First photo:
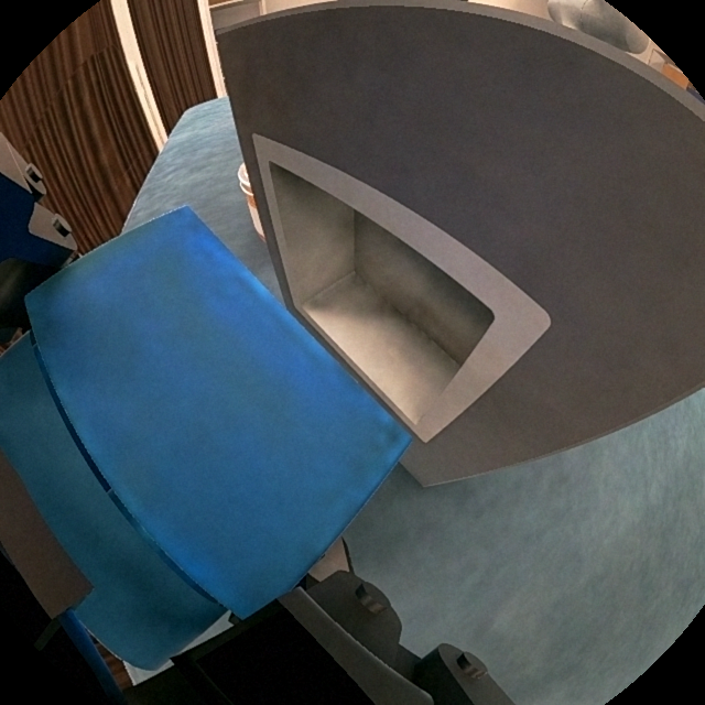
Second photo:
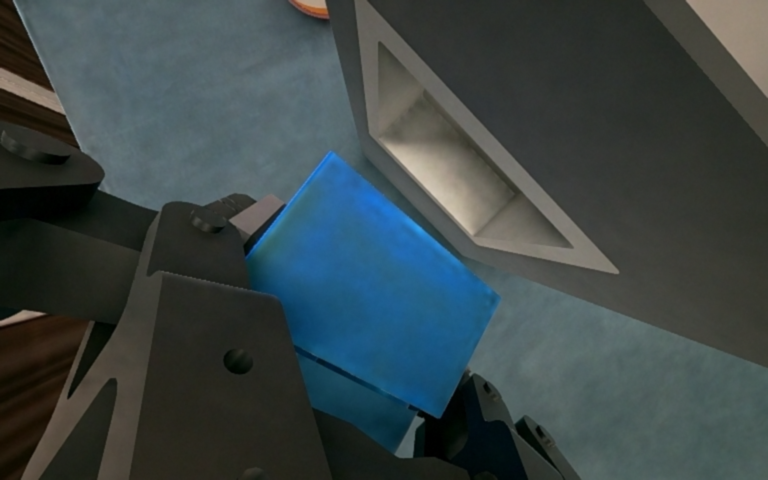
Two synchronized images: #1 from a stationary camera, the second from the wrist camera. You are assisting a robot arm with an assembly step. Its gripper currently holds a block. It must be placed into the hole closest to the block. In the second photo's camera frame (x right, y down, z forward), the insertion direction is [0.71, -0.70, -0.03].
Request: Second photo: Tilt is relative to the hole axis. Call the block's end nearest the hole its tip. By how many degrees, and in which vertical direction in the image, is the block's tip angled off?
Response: 11.1° up
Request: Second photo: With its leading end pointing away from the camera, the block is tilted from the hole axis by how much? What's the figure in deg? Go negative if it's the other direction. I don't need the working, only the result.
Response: 14.7
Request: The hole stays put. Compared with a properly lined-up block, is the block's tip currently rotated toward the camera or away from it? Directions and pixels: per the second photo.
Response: The tip is rotated 14.7° away from the camera.
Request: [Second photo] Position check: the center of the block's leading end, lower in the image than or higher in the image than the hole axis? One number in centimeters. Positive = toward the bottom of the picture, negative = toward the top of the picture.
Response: -0.01
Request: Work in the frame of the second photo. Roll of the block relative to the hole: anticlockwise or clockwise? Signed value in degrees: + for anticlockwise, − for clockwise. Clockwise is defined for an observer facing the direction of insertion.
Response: -16.1
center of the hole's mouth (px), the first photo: (352, 307)
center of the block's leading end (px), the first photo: (258, 373)
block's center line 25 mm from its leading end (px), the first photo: (181, 437)
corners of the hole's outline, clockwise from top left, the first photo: (267, 159), (497, 315), (416, 425), (301, 306)
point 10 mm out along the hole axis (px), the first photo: (324, 327)
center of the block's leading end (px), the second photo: (382, 235)
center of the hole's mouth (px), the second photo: (443, 175)
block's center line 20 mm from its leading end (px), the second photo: (351, 282)
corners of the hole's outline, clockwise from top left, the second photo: (377, 38), (576, 249), (472, 236), (378, 139)
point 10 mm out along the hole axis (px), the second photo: (423, 194)
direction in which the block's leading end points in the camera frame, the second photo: [0.54, -0.81, 0.22]
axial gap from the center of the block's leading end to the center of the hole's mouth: 3.11 cm
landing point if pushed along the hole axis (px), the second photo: (443, 174)
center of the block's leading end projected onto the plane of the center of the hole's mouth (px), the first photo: (352, 306)
